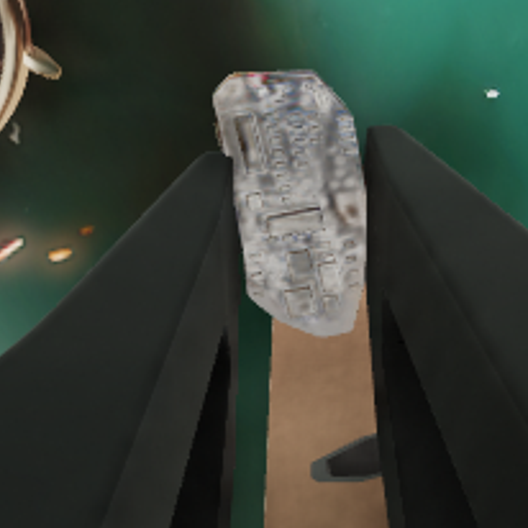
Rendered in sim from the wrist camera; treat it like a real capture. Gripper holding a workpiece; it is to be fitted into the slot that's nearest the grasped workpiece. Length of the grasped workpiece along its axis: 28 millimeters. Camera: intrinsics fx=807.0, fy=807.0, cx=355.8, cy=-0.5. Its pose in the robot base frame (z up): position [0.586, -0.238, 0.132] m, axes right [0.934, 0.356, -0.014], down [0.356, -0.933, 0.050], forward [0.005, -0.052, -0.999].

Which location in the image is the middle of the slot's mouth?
(398, 448)

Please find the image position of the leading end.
(330, 333)

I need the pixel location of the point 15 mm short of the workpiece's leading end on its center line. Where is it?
(299, 201)

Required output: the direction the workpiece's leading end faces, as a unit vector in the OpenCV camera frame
[0.17, 0.93, 0.33]

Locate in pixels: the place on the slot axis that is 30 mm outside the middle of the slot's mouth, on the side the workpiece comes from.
(307, 195)

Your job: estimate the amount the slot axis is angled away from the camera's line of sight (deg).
42

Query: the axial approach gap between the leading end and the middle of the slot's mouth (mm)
12.7

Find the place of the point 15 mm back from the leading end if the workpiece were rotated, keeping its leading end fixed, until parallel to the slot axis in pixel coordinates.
(282, 206)

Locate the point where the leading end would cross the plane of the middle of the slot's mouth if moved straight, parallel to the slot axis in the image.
(365, 429)

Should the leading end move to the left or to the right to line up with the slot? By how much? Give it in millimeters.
2.3 mm right

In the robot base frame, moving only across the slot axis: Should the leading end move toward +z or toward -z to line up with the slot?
+z

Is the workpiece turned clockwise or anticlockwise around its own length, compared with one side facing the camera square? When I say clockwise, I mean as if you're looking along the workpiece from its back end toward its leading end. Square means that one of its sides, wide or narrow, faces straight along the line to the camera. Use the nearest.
Clockwise

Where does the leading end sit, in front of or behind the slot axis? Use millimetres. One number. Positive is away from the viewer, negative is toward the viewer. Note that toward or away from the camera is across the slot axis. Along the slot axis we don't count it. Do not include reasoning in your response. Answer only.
3.8

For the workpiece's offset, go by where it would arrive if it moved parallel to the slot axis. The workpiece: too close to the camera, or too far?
Too far

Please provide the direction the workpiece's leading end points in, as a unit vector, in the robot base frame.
[0.49, -0.82, -0.28]

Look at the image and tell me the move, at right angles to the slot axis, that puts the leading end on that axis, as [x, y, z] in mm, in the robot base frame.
[3.0, 1.1, 3.1]

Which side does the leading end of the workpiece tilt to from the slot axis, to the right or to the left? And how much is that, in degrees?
6 degrees left

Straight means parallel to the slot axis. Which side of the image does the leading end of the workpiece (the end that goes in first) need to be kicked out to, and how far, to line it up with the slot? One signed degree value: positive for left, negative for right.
-6°

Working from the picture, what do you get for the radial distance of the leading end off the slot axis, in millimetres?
4.5
